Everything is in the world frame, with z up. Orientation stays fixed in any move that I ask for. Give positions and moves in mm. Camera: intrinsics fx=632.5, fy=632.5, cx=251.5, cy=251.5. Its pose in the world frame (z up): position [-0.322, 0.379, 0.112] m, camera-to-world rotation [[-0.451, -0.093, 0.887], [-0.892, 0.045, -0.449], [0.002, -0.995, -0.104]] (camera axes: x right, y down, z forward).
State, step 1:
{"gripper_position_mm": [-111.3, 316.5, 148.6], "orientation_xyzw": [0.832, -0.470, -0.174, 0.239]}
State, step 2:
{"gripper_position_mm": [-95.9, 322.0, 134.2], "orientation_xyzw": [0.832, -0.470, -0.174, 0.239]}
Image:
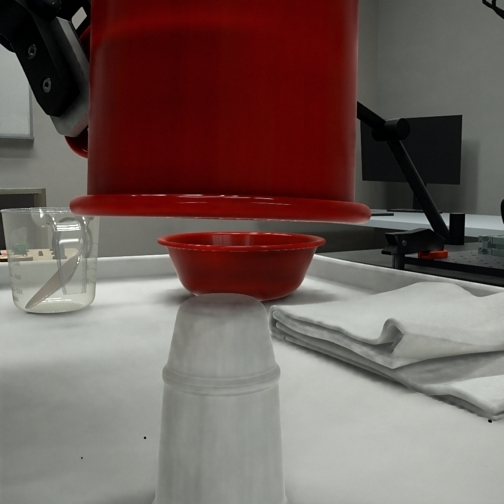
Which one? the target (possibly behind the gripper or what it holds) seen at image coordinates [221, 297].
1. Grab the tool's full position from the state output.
[-95.9, 322.0, 134.2]
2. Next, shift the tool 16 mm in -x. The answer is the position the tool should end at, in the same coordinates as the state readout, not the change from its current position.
[-111.9, 322.0, 134.2]
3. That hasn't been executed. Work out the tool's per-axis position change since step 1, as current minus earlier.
[15.4, 5.5, -14.4]
